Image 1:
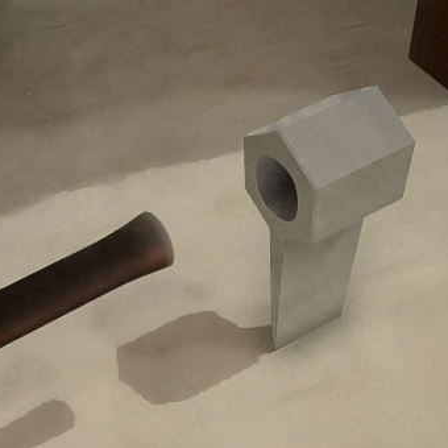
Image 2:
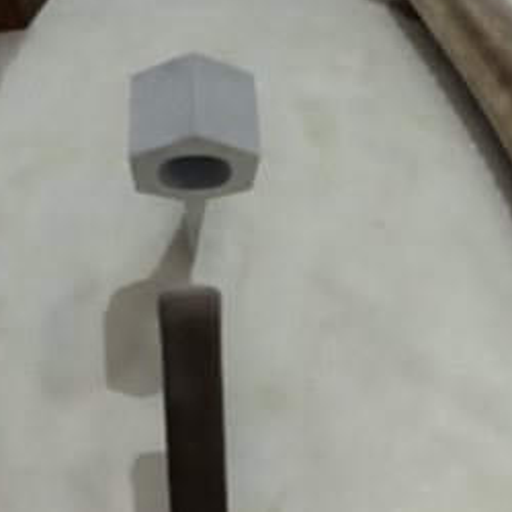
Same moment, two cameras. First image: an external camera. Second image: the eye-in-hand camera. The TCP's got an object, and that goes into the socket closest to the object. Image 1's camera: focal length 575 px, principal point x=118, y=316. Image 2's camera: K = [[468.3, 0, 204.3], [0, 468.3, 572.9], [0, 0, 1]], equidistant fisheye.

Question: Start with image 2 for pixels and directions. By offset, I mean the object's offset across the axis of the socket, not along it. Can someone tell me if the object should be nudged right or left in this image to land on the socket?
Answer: It should be nudged right.

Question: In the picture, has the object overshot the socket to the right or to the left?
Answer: It has overshot to the left.

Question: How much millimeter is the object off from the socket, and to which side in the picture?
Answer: 1.6 mm to the left
